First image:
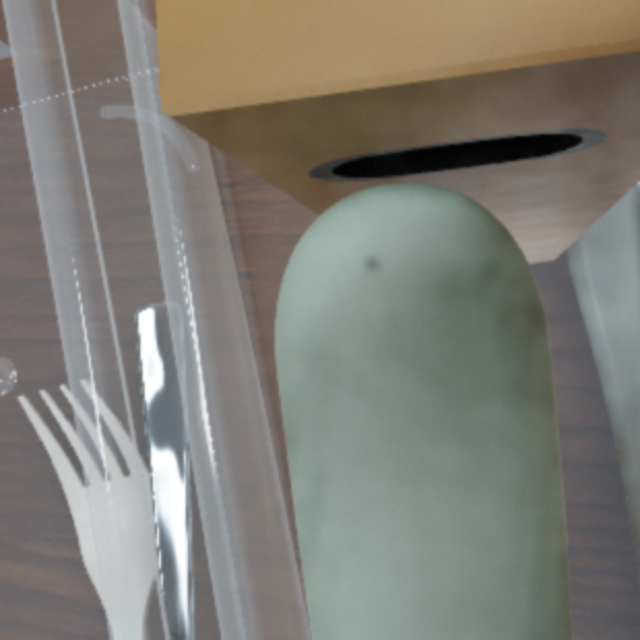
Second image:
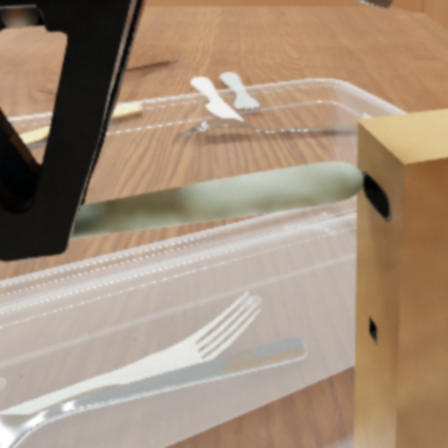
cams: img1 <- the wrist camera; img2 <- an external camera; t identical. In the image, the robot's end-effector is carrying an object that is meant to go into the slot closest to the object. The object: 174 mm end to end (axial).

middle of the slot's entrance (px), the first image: (455, 157)
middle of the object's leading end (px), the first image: (391, 185)
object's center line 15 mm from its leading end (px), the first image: (410, 363)
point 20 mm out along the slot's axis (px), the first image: (481, 377)
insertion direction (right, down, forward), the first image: [-0.10, -0.98, 0.16]
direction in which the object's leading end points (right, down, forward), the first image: [-0.11, -0.98, 0.16]
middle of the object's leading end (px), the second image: (361, 176)
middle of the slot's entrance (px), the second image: (375, 195)
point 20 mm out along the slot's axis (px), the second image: (315, 206)
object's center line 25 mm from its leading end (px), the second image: (285, 188)
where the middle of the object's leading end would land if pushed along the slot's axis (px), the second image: (369, 175)
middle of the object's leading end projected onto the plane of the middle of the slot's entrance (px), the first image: (387, 151)
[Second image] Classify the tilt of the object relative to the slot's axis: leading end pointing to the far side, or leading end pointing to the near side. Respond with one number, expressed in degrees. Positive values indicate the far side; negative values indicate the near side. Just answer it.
+1
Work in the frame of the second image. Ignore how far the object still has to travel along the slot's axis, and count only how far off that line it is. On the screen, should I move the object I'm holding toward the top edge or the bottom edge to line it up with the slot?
bottom
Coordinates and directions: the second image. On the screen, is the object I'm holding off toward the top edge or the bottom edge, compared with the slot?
top
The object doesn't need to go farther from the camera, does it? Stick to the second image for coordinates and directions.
No, it doesn't.
